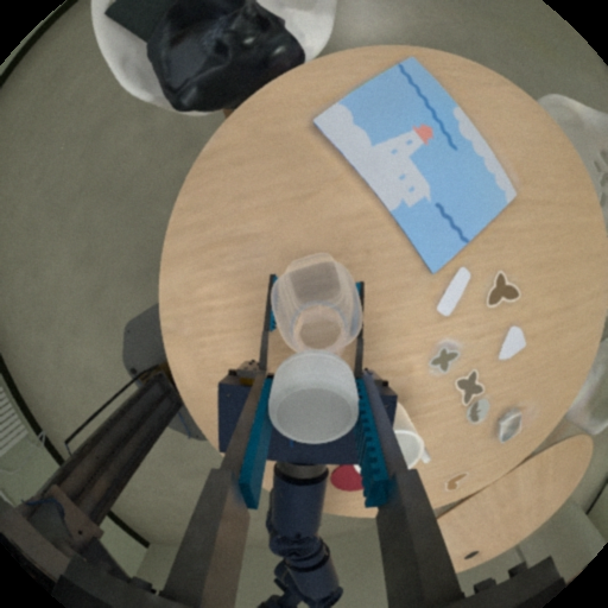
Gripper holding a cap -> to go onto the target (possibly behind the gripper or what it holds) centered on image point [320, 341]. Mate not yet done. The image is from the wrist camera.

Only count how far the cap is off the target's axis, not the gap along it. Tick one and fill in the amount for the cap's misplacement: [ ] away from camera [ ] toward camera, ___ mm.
Away from camera, 7.5 mm
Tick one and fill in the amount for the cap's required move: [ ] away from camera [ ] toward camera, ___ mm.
Toward camera, 7.5 mm
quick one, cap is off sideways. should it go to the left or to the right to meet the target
to the right
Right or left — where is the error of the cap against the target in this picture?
Left
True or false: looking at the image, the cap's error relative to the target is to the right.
False
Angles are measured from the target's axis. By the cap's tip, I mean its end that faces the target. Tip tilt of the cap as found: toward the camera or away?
As found, the tip is tilted 5.8° toward the camera.
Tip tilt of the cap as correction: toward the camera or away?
As correction, the tip should be tilted 5.8° away from the camera.
